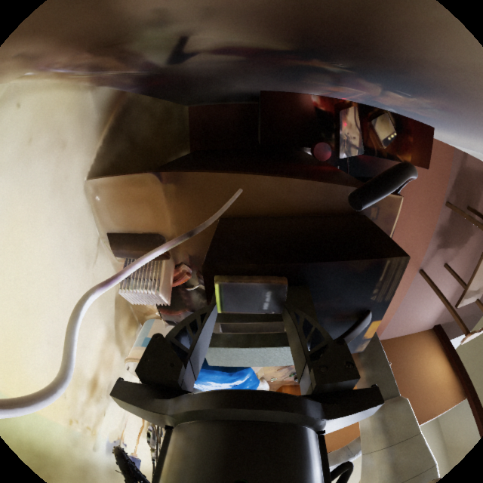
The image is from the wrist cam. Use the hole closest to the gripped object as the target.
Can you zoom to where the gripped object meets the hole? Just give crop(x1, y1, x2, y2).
crop(180, 250, 320, 390)
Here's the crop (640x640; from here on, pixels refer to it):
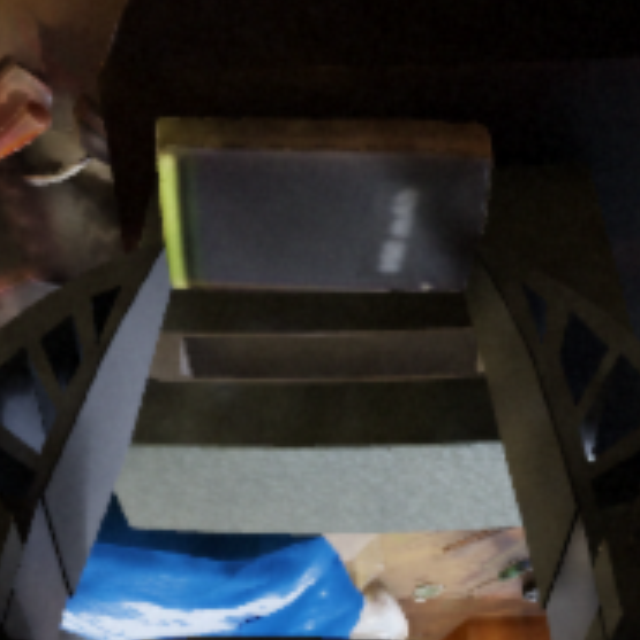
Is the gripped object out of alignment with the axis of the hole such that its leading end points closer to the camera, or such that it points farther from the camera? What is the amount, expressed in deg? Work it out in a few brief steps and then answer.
Leading end at (323, 283)
30 mm back along its center line: (316, 168)
If it were straight, that would be at (313, 166)
The difference has a component of 2.2 px closer to the camera
At about 3.93 px/mm, that's 2.2 / 3.93 = 0.6 mm
Its rear end leans asin(0.6 / 30) = 1° that way, so its leading end points farther from the camera
So: farther, 1°
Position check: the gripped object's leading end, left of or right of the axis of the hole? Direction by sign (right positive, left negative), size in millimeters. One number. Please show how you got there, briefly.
Leading end at (323, 283), hole at (331, 356)
Gap along the axis ≈ 20.7 mm
Pushed straight in, it lands at (328, 349)
Its miss has a component of 1.7 px left
Scale that way ≈ 4.99 px/mm
Offset = 1.7 / 4.99 = 0.3 mm
So: -0.3
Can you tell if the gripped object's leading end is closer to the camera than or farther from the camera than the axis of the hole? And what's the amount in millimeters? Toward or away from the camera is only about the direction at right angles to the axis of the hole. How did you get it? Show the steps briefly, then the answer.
Leading end at (323, 283), hole at (331, 356)
Gap along the axis ≈ 20.7 mm
Pushed straight in, it lands at (328, 349)
Its miss has a component of 7.2 px farther from the camera
Scale that way ≈ 3.84 px/mm
Offset = 7.2 / 3.84 = 1.9 mm
So: farther, 1.9 mm
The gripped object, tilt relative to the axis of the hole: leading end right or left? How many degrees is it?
left, 1°
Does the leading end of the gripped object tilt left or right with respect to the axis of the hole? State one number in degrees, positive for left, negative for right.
1
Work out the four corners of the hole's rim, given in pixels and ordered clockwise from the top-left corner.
(182, 336), (483, 330), (487, 371), (175, 376)
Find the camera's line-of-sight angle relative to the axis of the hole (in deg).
37°
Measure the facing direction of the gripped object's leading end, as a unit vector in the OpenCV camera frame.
[0.06, 0.86, 0.51]
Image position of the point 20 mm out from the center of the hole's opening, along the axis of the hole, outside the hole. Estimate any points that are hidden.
(325, 293)
